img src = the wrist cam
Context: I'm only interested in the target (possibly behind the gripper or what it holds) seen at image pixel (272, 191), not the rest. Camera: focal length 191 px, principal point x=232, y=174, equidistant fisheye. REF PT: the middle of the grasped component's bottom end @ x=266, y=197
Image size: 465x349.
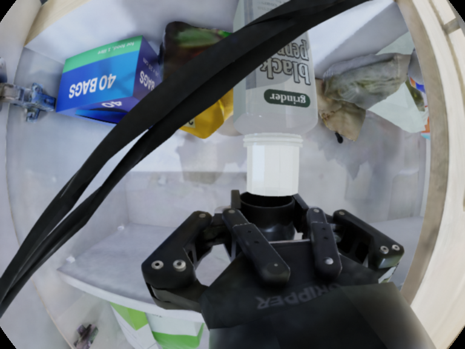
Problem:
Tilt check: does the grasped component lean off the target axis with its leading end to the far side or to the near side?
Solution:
near side

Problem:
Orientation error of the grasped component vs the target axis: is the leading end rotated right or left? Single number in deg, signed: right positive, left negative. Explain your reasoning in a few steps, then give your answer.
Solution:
Leading end at x=266, y=197
30 mm back along its center line: x=264, y=229
If it were straight, that would be at x=264, y=231
The difference has a component of 0.4 px left
At about 1.16 px/mm, that's 0.4 / 1.16 = 0.3 mm
Its rear end leans asin(0.3 / 30) = 1° that way, so its leading end points right
Final answer: 1

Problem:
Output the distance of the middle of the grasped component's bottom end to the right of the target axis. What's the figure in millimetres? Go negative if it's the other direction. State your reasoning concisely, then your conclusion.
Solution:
Leading end at x=266, y=197, target at x=272, y=191
Gap along the axis ≈ 5.5 mm
Pushed straight on, it lands at x=266, y=190
Its miss has a component of 5.8 px left
Scale that way ≈ 1.23 px/mm
Offset = 5.8 / 1.23 = 4.7 mm
Final answer: -4.7
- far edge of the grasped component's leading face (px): x=267, y=189
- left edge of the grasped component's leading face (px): x=237, y=196
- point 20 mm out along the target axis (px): x=271, y=214
